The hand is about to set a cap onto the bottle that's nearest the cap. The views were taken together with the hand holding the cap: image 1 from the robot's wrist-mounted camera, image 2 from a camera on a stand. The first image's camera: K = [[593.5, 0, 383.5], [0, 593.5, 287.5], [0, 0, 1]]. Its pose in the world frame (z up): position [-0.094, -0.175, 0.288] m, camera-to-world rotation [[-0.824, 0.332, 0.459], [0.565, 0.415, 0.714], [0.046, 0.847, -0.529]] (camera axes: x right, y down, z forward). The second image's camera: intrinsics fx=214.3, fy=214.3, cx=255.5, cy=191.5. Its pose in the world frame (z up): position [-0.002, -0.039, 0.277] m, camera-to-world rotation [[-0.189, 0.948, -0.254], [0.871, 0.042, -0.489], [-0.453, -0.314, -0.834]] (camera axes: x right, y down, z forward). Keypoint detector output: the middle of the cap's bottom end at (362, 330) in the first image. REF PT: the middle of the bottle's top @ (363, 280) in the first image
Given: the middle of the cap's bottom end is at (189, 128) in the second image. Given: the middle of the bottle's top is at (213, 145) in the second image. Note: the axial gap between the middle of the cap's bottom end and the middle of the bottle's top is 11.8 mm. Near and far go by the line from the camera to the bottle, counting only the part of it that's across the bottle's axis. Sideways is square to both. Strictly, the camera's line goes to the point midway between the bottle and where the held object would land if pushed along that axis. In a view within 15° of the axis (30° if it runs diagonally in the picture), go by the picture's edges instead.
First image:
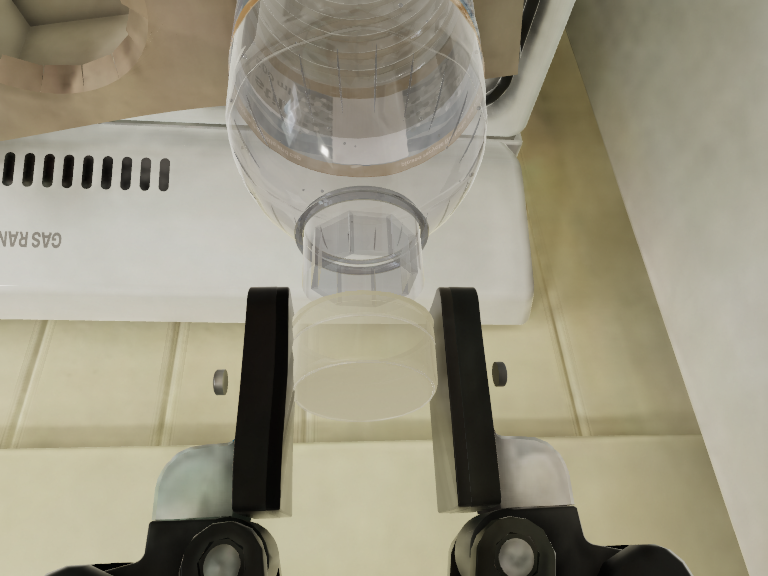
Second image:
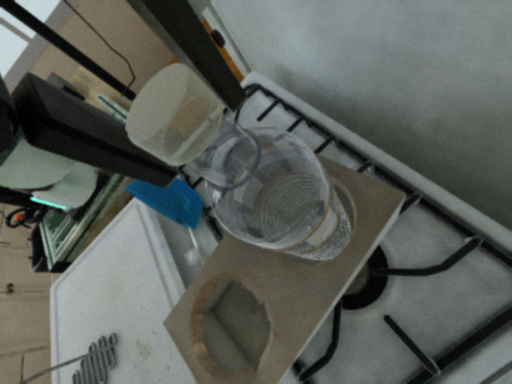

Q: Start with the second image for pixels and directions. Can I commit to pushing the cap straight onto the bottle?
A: Not yet. Swing the cap's tail end 3 degrees toward the viewer, pivoting on its leading end. Then push it straight on.
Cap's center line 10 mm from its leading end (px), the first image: (363, 378)
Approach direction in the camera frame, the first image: [-0.05, -0.85, 0.53]
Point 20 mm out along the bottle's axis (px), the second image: (171, 111)
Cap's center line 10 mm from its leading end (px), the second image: (164, 108)
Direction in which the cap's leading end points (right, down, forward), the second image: [0.48, 0.34, 0.81]
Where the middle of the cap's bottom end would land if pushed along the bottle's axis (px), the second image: (211, 145)
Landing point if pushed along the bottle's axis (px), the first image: (360, 279)
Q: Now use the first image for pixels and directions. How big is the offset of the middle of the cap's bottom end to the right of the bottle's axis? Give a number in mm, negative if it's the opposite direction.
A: -1
